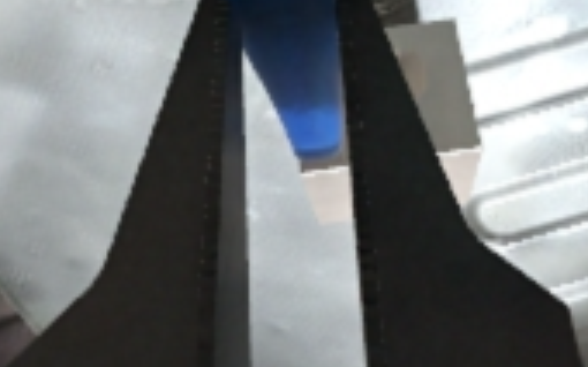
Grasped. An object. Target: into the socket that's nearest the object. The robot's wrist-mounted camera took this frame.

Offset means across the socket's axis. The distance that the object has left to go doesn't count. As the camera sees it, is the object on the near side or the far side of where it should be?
the near side

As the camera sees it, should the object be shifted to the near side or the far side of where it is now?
the far side

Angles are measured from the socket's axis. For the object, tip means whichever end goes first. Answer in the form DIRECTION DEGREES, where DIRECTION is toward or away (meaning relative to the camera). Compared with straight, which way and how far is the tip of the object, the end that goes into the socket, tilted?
away 5.8

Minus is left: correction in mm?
15.4 mm

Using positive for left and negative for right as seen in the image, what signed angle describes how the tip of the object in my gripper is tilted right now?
1.7°

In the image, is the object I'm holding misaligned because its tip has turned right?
No
